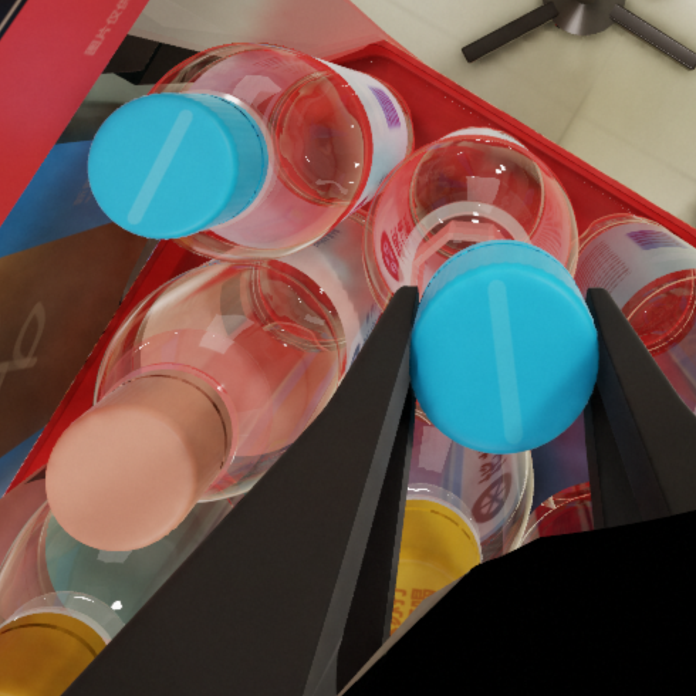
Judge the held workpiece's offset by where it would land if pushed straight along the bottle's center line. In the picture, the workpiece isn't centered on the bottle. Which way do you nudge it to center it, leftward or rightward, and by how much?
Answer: Leftward, 6.9 mm
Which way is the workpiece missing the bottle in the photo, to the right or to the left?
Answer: It's missing it to the right.
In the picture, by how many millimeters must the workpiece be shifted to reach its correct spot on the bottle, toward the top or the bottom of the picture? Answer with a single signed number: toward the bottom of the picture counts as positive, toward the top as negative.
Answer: -1.0 mm
